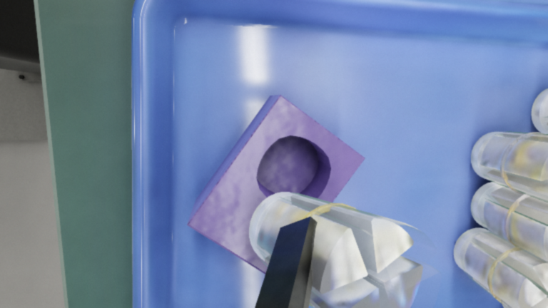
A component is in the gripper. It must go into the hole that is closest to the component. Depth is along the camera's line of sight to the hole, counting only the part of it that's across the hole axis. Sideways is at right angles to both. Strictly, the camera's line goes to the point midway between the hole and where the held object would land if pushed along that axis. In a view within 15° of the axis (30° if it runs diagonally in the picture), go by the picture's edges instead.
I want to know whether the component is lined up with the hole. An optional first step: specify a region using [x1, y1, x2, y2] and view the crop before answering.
[210, 48, 470, 308]
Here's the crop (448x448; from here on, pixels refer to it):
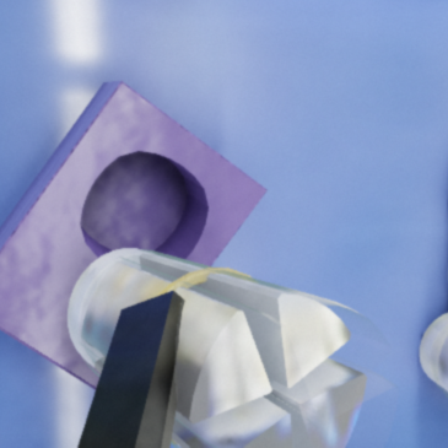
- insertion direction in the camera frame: [-0.12, -0.15, 0.98]
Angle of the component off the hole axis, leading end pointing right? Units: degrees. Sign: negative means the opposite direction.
-19
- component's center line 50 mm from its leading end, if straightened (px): (154, 388)
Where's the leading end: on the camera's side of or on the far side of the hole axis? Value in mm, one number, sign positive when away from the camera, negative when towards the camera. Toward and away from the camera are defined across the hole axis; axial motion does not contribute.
15.2
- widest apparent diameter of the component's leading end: 125 px
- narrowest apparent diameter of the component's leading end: 104 px
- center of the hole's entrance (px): (145, 215)
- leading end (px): (122, 308)
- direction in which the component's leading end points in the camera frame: [-0.45, -0.08, 0.89]
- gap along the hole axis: 21.8 mm
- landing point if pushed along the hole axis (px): (113, 285)
